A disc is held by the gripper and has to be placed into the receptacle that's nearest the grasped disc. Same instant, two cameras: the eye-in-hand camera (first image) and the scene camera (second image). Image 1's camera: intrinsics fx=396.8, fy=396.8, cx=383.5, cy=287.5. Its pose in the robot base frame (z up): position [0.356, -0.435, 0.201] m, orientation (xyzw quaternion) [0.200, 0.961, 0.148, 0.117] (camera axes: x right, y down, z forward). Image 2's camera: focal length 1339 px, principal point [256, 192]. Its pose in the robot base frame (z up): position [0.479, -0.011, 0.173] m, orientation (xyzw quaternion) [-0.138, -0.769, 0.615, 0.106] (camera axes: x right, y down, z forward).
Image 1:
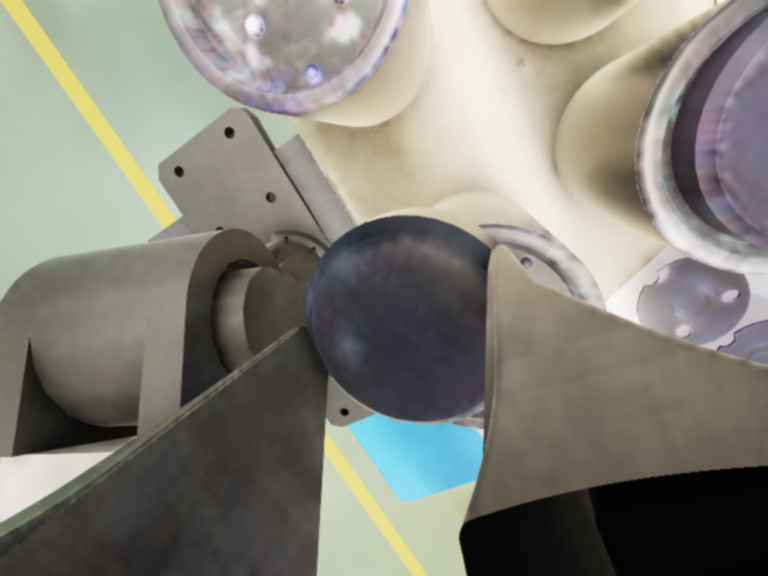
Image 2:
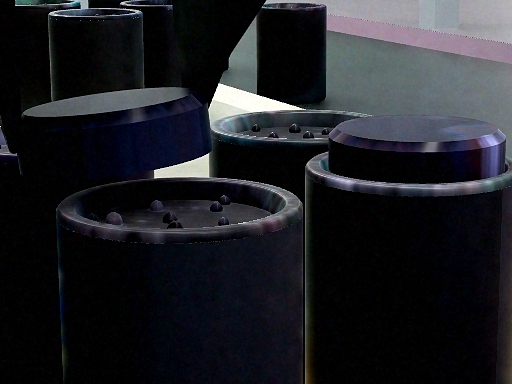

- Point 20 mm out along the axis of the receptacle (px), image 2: [178, 134]
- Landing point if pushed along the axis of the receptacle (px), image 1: [421, 296]
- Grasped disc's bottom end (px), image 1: [418, 308]
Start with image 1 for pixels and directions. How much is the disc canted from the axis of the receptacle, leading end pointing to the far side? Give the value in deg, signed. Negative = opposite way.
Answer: 1.2
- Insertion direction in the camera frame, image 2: [0.01, 0.98, 0.22]
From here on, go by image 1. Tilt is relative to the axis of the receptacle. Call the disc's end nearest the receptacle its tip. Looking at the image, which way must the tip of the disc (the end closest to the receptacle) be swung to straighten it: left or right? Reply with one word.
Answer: left
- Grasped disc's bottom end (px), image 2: [117, 159]
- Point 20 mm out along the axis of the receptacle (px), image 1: [491, 371]
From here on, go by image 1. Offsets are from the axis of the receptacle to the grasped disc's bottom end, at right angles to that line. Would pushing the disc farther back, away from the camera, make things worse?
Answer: No
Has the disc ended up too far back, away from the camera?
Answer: No
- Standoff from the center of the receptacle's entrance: 9.9 mm
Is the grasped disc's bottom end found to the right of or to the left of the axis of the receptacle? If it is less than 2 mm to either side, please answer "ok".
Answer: Left
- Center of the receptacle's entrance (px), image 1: [485, 338]
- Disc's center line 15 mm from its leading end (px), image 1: [407, 329]
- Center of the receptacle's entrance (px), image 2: [179, 202]
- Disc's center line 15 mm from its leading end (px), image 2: [110, 110]
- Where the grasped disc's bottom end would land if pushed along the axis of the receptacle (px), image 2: [118, 191]
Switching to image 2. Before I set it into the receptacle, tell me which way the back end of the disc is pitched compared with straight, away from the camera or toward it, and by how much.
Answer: Away from the camera by 2.0°
